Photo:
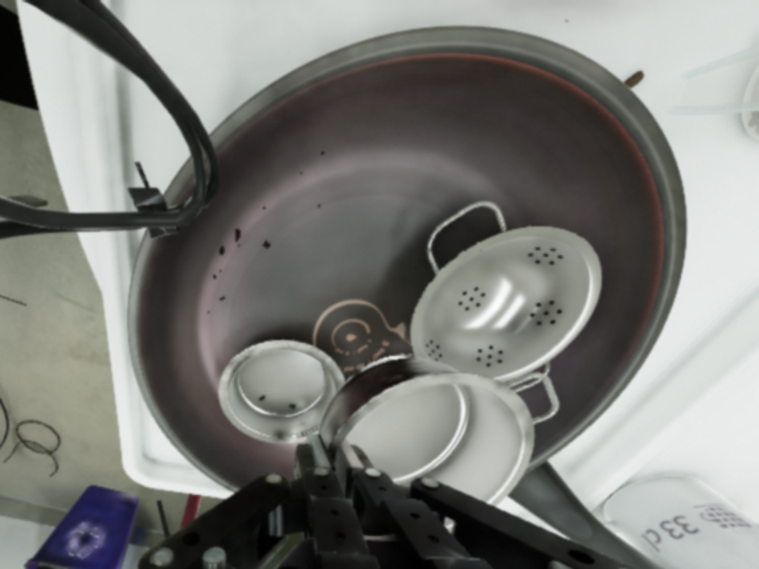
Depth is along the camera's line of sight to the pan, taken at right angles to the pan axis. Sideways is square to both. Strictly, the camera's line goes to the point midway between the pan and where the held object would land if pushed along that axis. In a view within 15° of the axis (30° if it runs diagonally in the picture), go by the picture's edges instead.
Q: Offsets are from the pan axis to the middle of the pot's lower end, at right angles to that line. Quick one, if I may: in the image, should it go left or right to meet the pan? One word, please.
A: left
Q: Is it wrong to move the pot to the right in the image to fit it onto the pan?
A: Yes
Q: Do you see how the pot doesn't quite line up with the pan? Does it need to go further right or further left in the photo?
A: It needs to go further left.
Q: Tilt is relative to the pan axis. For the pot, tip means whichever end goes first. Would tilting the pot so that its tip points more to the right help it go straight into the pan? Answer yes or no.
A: yes
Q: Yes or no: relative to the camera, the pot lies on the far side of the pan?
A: Yes
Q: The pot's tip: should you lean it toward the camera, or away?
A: toward
